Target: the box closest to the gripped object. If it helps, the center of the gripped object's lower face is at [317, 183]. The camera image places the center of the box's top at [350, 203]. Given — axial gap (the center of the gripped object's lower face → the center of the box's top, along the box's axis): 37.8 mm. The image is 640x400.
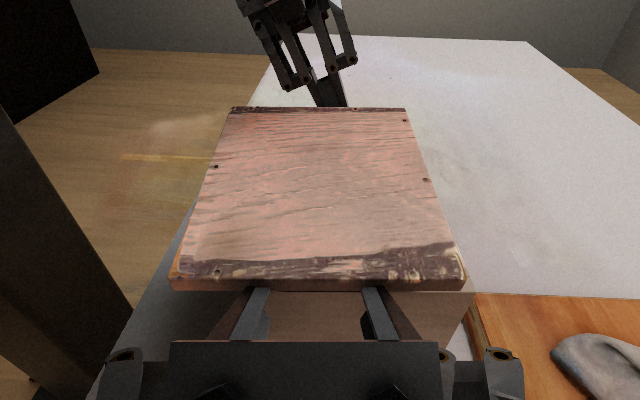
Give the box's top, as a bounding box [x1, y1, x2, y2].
[240, 147, 478, 292]
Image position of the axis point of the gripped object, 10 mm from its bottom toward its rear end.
[318, 172]
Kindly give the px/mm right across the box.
1.2
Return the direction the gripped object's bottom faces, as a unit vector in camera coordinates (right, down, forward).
[-0.01, 0.71, 0.70]
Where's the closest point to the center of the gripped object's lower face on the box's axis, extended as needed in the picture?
[353, 165]
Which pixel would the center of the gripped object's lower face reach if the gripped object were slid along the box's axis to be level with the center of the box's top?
[317, 222]
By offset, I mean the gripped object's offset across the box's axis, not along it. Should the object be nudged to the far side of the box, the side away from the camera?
Yes
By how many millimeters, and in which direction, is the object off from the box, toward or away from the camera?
23.7 mm toward the camera
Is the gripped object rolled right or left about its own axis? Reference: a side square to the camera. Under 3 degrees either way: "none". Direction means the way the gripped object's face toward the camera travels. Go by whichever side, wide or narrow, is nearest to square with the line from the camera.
none
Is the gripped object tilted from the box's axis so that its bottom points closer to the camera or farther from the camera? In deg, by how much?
4.0 degrees farther
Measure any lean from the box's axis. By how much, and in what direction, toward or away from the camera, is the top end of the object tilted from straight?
4.0° toward the camera
